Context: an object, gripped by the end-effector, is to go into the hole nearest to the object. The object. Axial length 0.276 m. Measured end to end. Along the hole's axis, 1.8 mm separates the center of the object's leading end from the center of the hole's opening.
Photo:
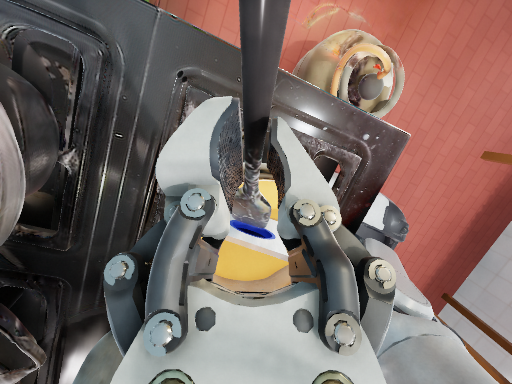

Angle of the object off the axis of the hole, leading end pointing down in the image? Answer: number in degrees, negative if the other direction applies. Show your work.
Leading end at (248, 224)
50 mm back along its center line: (250, 202)
If it were straight, that would be at (251, 212)
The difference has a component of 10.2 px up in the image
At about 1.14 px/mm, that's 10.2 / 1.14 = 8.9 mm
Its back end leans asin(8.9 / 50) = 10° that way, so its leading end points down in the image
Answer: 10
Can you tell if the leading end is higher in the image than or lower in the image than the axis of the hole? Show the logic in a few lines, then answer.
Leading end at (248, 224), hole at (252, 229)
Gap along the axis ≈ 1.8 mm
Pushed straight in, it lands at (248, 224)
Its miss has a component of 4.9 px up in the image
Scale that way ≈ 0.94 px/mm
Offset = 4.9 / 0.94 = 5.2 mm
Answer: higher
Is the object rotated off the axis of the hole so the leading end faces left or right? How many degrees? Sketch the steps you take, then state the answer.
Leading end at (248, 224)
50 mm back along its center line: (250, 202)
If it were straight, that would be at (251, 212)
The difference has a component of 1.9 px left
At about 1.18 px/mm, that's 1.9 / 1.18 = 1.6 mm
Its back end leans asin(1.6 / 50) = 2° that way, so its leading end points right
Answer: right, 2 degrees
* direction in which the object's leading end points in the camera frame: [-0.06, 0.50, 0.86]
